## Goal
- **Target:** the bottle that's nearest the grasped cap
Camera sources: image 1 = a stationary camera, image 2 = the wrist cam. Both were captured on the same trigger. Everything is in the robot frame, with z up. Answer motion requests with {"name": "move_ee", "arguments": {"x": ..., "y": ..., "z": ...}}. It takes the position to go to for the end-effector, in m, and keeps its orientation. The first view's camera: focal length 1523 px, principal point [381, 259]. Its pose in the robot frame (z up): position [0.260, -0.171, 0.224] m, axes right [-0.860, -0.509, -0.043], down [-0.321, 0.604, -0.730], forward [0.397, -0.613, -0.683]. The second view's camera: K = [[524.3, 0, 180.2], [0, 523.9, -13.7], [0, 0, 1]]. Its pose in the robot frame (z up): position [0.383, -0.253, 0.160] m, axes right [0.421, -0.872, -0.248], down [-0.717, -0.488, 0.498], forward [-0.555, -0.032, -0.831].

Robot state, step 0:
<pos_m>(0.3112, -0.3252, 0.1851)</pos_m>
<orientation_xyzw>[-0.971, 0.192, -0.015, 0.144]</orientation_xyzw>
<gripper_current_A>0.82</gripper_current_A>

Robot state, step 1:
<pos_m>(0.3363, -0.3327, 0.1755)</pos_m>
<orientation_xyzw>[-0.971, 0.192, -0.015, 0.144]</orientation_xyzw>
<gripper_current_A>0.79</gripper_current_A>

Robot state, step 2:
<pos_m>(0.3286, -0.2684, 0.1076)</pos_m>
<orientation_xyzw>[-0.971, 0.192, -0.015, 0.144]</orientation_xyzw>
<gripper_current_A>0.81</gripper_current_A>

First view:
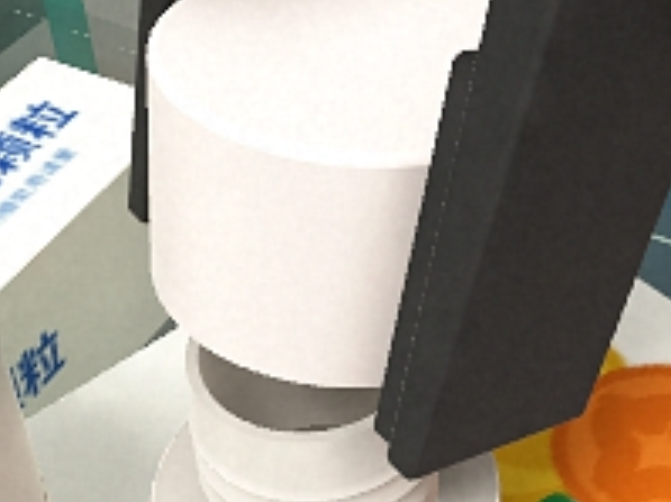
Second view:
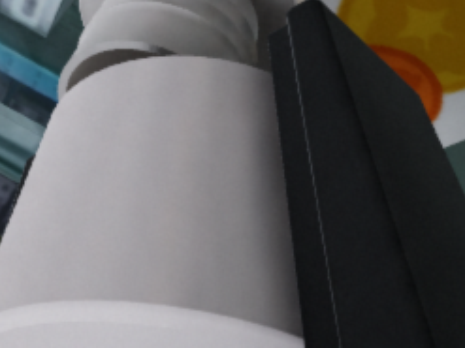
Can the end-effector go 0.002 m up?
{"name": "move_ee", "arguments": {"x": 0.3286, "y": -0.2684, "z": 0.1096}}

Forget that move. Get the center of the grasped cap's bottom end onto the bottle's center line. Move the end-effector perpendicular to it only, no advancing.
{"name": "move_ee", "arguments": {"x": 0.3274, "y": -0.2595, "z": 0.1076}}

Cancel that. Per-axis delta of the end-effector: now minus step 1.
(-0.0077, 0.0643, -0.0679)
